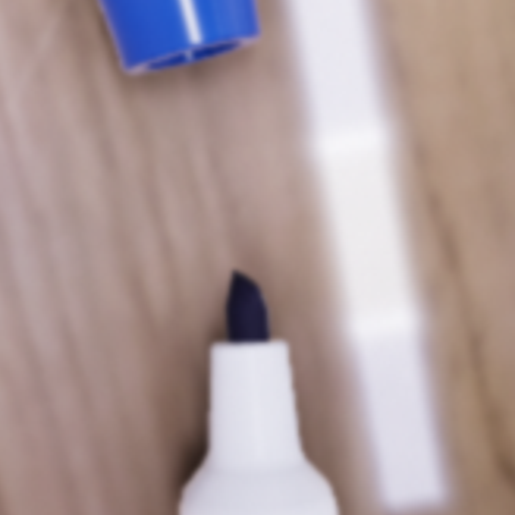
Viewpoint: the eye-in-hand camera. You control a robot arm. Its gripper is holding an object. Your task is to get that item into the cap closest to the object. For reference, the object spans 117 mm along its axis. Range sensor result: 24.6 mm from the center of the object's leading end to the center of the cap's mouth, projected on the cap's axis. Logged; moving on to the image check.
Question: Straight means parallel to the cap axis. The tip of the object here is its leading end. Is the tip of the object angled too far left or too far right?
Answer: Too far right

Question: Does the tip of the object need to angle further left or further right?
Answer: Further left

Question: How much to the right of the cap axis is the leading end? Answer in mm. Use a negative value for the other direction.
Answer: -0.3

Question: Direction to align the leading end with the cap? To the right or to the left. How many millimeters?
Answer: right, 0.3 mm

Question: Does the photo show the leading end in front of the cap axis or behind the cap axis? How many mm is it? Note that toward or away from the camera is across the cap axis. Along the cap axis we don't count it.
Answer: Unclear from this view: somewhere between 2.0 mm behind and 16.0 mm behind. I'd look again from closer, or from another side.

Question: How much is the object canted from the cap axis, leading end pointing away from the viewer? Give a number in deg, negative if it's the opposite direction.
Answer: 13

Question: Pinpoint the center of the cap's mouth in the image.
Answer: (192, 56)

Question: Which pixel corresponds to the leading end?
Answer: (240, 268)

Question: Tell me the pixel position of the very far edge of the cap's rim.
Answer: (193, 60)

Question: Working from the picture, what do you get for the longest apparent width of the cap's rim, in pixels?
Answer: 99 px

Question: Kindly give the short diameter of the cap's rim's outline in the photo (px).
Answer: 10 px

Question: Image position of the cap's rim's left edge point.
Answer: (144, 68)

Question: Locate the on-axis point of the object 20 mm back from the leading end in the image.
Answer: (249, 439)

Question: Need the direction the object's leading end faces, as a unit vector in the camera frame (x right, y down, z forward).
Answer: [-0.05, -1.00, 0.05]

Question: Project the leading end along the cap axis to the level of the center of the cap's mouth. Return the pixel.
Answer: (190, 60)

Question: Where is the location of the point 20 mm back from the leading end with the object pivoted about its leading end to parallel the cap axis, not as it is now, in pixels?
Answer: (277, 424)
